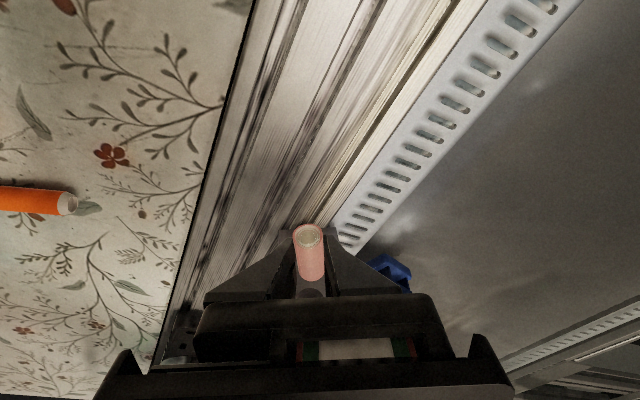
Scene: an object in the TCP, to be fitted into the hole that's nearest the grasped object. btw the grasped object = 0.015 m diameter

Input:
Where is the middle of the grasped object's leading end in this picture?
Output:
[311, 269]
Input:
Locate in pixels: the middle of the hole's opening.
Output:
[310, 300]
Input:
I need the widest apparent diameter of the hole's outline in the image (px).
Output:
28 px
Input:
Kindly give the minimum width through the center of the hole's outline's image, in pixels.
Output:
26 px
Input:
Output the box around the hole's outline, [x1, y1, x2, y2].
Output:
[296, 288, 324, 314]
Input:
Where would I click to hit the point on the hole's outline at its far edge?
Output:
[311, 288]
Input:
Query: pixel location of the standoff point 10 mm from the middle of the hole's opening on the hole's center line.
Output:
[311, 292]
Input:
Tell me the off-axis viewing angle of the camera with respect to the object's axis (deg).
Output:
27 degrees
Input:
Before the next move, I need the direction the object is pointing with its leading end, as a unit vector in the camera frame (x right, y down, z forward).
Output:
[0.04, 0.63, 0.78]
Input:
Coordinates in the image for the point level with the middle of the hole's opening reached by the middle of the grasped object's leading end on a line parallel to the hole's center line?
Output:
[309, 289]
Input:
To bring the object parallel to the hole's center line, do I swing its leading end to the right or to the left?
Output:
Left
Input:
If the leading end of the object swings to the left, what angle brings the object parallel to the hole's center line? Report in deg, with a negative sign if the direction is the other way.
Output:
7
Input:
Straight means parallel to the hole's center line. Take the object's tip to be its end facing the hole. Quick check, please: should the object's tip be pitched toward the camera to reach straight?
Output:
Yes
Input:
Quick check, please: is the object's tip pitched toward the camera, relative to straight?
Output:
No
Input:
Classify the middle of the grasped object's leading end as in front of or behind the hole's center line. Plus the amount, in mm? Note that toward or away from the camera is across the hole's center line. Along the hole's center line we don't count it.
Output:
Behind, 7.0 mm
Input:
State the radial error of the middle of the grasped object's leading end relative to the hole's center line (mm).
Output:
7.2 mm
